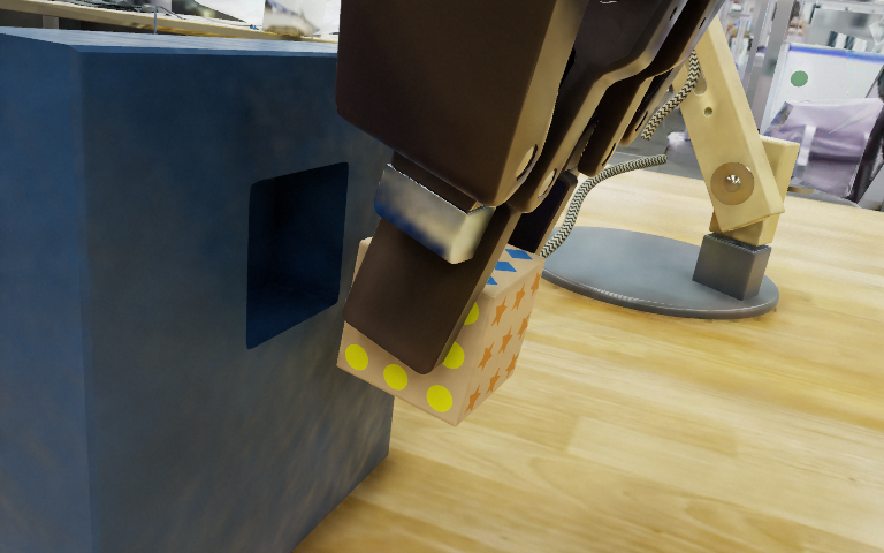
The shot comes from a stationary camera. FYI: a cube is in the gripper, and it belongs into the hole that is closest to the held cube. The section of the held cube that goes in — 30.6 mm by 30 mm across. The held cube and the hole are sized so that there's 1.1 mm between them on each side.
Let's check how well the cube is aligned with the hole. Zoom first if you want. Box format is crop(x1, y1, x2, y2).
crop(170, 10, 630, 470)
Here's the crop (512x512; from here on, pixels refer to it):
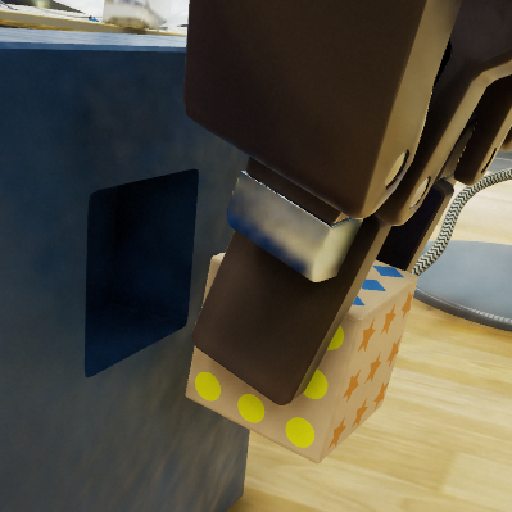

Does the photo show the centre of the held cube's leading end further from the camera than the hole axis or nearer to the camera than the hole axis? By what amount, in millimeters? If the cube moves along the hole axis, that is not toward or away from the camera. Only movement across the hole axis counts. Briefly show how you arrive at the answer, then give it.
Leading end at (236, 306), hole at (144, 267)
Gap along the axis ≈ 8.9 mm
Pushed straight in, it lands at (197, 295)
Its miss has a component of 57.9 px further from the camera
Scale that way ≈ 2.64 px/mm
Offset = 57.9 / 2.64 = 21.9 mm
Answer: 21.9 mm further

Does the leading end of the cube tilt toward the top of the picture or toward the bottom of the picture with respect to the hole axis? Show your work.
Leading end at (236, 306)
30 mm back along its center line: (370, 366)
If it were straight, that would be at (378, 344)
The difference has a component of 23.4 px toward the bottom of the picture
At about 5.41 px/mm, that's 23.4 / 5.41 = 4.3 mm
Its tail end leans asin(4.3 / 30) = 8° that way, so its leading end points toward the top of the picture
Answer: up

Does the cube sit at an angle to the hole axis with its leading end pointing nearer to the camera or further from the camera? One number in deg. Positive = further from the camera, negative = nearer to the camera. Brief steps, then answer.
If it were straight, the cube would be seen about 65° from end-on
It's seen about 65° from end-on
Its tail end leans 65 - 65 = 0°
Answer: 0

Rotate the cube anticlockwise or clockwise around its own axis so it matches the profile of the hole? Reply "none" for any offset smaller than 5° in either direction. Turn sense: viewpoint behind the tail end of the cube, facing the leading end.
none

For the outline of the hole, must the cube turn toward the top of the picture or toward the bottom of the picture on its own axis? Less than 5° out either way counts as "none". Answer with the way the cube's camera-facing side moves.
none

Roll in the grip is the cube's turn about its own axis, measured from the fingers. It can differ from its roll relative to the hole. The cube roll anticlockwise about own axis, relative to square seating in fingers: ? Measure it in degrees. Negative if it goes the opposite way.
0
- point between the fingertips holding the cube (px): (290, 341)
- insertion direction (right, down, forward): [-0.91, -0.24, 0.35]
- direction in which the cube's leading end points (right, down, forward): [-0.85, -0.37, 0.36]
